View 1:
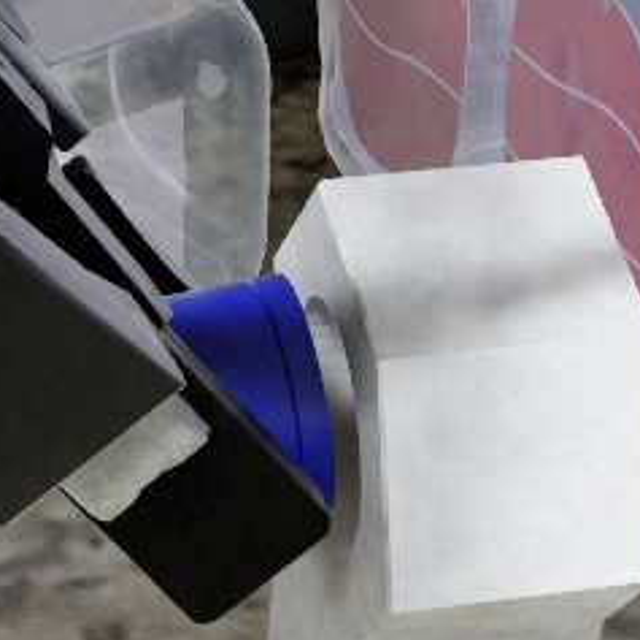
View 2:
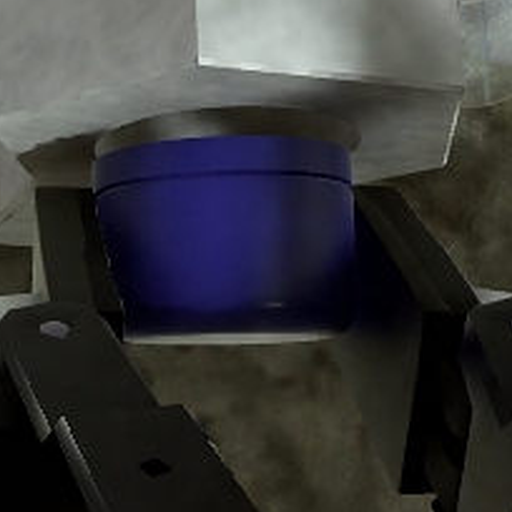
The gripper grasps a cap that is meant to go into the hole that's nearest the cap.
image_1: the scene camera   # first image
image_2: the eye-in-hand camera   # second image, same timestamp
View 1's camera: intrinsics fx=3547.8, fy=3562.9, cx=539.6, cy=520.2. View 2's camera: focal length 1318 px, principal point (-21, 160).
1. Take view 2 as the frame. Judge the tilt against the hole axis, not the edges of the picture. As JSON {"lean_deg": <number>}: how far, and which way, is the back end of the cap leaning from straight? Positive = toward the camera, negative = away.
{"lean_deg": -5}
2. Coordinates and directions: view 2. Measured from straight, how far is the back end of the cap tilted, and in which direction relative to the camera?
5°, away from the camera
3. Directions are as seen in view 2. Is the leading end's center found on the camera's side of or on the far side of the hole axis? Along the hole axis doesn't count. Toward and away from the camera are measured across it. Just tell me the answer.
Camera's side
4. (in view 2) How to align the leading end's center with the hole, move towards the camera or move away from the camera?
Away
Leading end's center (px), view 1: (302, 394)
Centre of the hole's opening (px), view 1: (328, 426)
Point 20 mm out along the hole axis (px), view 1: (174, 443)
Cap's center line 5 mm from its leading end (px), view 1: (264, 402)
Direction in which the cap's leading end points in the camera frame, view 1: [0.95, -0.20, 0.24]
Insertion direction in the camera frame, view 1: [0.96, -0.11, 0.27]
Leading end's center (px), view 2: (219, 161)
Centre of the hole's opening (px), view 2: (225, 147)
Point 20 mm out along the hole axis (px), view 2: (232, 302)
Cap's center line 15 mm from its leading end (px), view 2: (224, 282)
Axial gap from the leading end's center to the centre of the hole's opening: 3.1 mm
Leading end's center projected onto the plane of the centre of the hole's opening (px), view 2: (218, 138)
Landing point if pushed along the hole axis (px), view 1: (325, 392)
